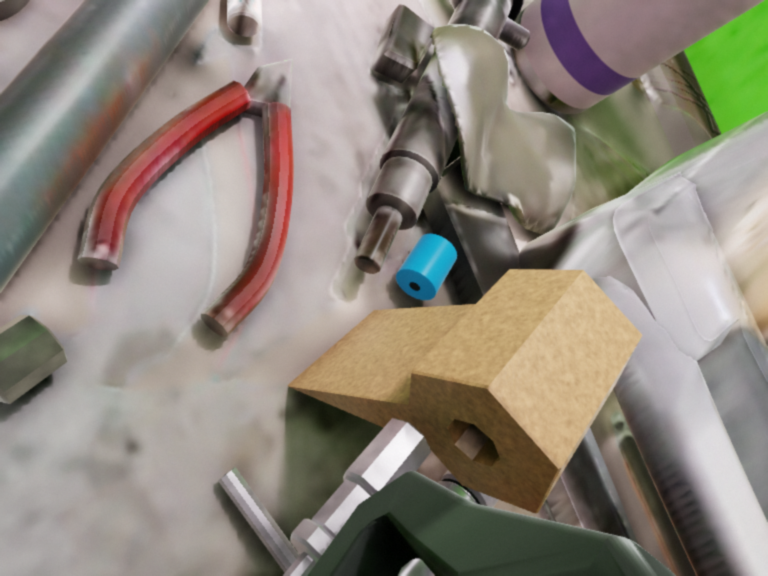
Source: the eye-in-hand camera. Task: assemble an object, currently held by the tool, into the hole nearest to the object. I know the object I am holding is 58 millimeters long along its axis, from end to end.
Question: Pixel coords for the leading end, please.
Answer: [410, 436]

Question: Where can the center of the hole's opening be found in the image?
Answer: [472, 442]

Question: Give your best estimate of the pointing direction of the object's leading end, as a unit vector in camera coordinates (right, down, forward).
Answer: [0.61, -0.55, 0.57]

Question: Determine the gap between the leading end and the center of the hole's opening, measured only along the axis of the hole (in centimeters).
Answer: 0.5

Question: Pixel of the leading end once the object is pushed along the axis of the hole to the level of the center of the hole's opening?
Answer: [424, 420]

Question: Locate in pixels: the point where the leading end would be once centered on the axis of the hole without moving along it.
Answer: [459, 460]

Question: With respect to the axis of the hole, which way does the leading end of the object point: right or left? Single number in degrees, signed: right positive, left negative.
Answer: -1

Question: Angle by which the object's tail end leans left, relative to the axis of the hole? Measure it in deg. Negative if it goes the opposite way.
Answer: -1

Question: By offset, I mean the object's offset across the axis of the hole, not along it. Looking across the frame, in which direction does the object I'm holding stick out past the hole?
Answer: To the left.

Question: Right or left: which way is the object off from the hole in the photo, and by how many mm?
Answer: Left, 11 mm

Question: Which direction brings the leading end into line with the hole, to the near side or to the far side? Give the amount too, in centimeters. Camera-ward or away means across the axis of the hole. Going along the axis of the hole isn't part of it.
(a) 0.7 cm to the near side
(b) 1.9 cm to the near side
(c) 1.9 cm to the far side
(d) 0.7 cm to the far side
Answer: a

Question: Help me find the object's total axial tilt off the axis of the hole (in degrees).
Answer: 1
